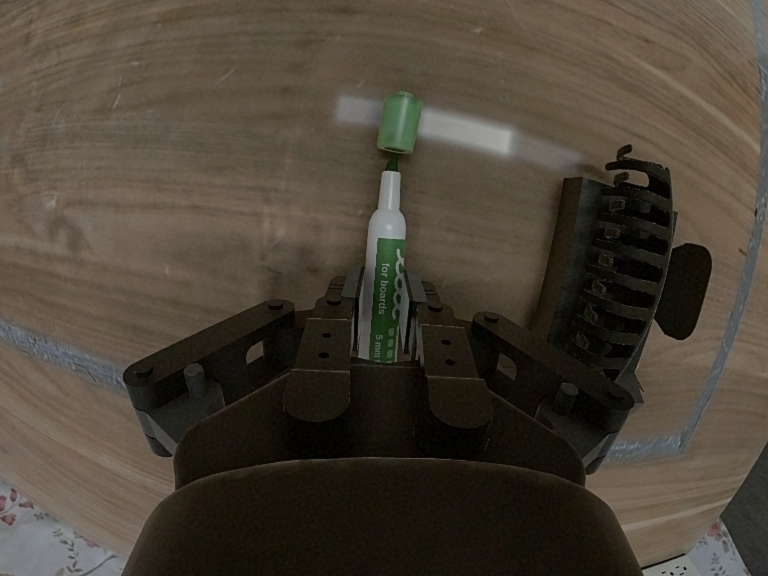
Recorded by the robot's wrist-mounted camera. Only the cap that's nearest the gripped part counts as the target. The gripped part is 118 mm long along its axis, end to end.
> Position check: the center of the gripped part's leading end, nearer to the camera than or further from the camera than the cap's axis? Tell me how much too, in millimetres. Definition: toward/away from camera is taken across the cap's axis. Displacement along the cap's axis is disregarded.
Can't tell exactly from this view: somewhere between 5.0 mm nearer and 8.0 mm further. A closer look or another angle would help.
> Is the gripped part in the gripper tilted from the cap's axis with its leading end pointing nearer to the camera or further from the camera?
Further
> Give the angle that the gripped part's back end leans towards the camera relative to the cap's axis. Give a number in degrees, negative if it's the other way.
+4
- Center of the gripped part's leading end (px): (394, 157)
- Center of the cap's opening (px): (394, 149)
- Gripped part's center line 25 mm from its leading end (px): (390, 214)
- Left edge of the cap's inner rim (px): (383, 147)
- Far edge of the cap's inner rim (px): (394, 151)
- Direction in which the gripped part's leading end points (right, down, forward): [0.07, -0.98, -0.17]
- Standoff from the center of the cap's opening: 3.7 mm
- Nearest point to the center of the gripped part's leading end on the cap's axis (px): (393, 157)
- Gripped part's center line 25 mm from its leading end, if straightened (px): (384, 213)
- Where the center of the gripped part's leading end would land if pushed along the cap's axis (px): (395, 149)
